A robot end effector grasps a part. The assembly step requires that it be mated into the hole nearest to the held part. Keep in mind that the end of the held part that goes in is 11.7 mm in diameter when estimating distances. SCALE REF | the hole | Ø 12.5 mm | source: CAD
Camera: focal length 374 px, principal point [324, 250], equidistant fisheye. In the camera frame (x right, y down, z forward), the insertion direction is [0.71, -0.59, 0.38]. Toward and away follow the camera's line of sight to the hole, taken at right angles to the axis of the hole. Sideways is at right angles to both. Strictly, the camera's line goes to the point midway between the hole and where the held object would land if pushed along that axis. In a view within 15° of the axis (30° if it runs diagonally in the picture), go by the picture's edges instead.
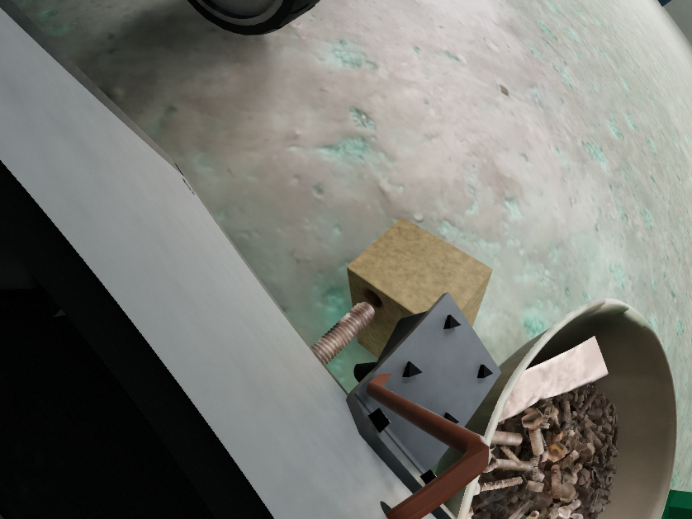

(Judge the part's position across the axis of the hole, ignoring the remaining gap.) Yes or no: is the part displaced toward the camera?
No
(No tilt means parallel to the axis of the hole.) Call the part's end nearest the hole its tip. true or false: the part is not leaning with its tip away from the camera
false
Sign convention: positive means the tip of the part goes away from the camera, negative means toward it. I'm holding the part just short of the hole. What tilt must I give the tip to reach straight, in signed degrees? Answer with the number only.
-3
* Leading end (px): [368, 308]
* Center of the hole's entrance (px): [373, 298]
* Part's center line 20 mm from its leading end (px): [342, 333]
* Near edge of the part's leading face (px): [371, 305]
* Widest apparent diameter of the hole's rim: 24 px
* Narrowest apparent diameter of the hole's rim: 10 px
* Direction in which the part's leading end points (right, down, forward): [0.70, -0.57, 0.43]
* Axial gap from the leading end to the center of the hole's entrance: 5 mm
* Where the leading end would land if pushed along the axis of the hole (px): [374, 302]
